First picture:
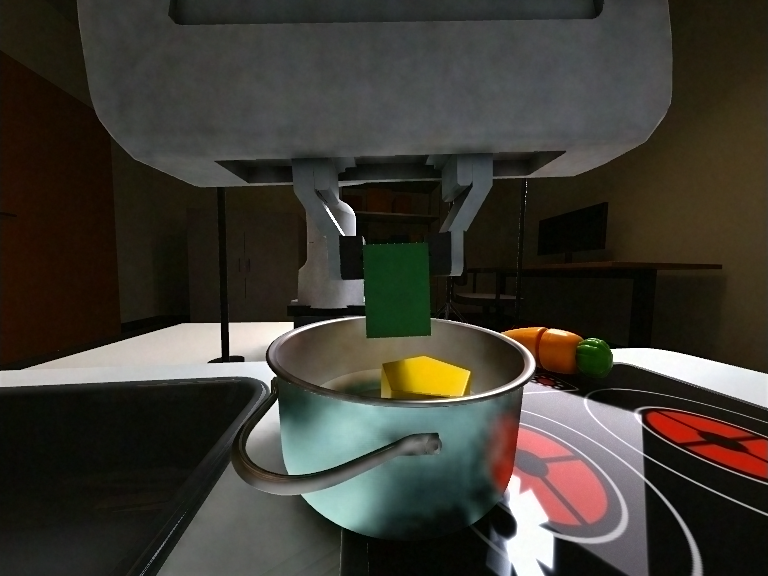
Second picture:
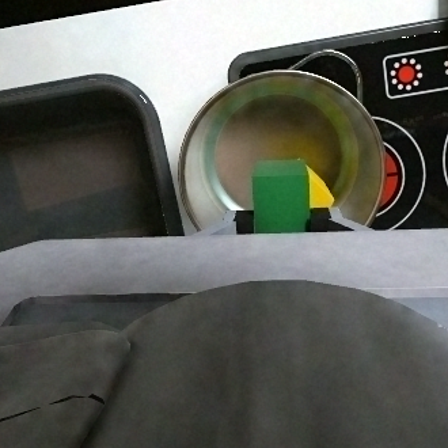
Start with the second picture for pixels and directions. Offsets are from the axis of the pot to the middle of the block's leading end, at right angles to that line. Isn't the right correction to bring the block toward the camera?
Yes

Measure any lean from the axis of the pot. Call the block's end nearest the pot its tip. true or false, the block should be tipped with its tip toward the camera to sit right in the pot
true

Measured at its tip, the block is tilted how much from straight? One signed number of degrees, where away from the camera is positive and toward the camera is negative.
+2°

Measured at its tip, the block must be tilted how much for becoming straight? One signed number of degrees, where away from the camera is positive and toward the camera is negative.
-2°

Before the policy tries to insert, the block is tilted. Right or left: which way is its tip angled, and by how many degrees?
Right, 3 degrees

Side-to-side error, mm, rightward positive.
-2.4 mm

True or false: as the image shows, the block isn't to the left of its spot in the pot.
False

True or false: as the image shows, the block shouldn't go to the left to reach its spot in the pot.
True
